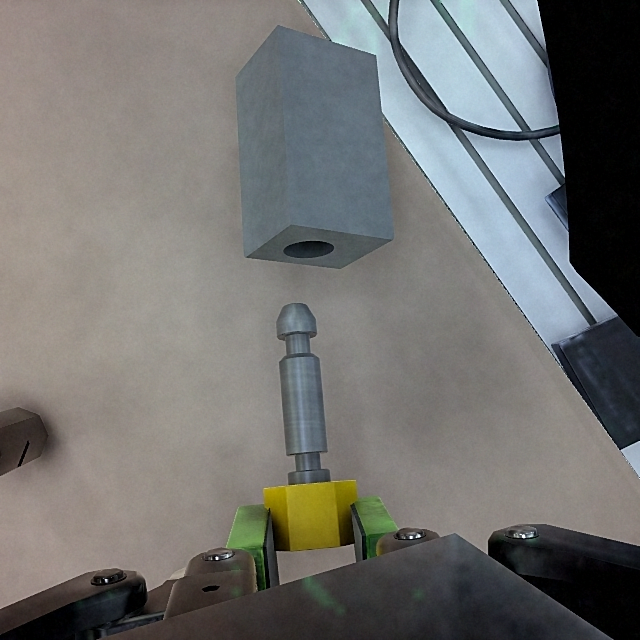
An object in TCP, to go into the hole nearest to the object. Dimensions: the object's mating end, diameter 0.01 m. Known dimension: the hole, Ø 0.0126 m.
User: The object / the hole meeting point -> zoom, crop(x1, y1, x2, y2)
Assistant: crop(90, 170, 390, 470)
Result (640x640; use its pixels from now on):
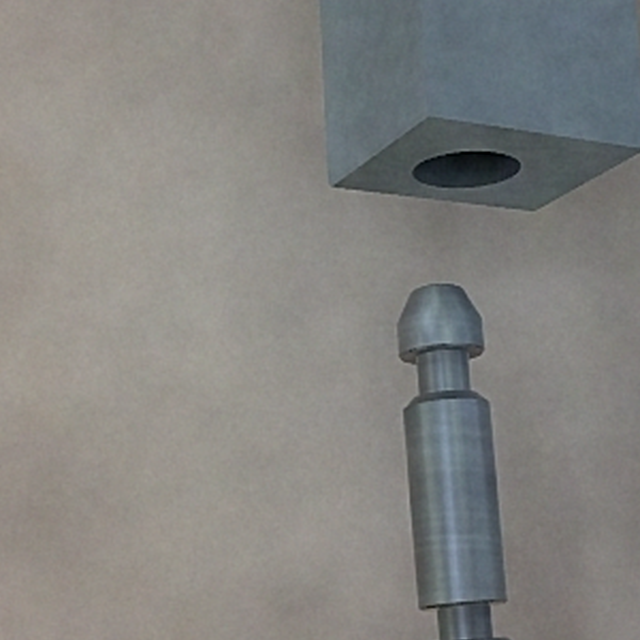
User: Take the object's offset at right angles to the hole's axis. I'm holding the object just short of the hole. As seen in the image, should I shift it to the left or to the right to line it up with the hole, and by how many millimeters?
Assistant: To the right, 4.4 mm
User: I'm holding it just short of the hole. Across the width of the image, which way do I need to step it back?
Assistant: To the right.
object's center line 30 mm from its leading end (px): [458, 550]
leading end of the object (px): [436, 289]
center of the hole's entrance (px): [466, 170]
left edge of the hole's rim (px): [412, 173]
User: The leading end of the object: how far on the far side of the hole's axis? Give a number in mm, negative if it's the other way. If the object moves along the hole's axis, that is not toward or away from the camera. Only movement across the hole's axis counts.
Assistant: +2.8
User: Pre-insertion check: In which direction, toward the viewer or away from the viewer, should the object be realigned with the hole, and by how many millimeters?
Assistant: Toward the viewer, 2.8 mm
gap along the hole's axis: 13.3 mm
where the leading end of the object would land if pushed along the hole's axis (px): [429, 180]
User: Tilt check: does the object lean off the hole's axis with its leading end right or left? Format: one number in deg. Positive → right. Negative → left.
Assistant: -1
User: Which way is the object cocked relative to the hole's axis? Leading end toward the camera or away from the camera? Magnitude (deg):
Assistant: toward, 1°
